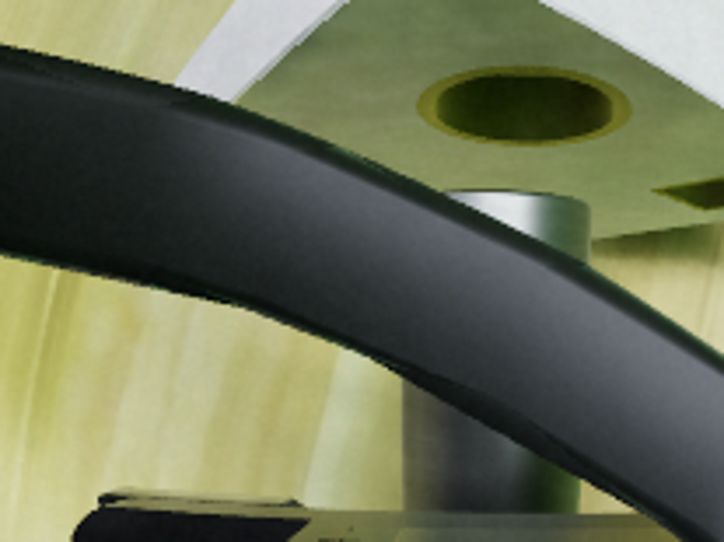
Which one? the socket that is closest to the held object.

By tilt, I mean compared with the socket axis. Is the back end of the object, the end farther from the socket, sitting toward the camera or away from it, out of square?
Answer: Away from it

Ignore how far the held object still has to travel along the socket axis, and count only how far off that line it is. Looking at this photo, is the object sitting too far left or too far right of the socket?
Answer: It's sitting too far left.

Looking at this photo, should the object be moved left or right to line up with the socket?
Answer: It should be moved right.

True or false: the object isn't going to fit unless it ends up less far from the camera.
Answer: False

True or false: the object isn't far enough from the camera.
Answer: True

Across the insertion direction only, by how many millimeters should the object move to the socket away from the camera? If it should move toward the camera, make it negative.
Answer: +3.0 mm
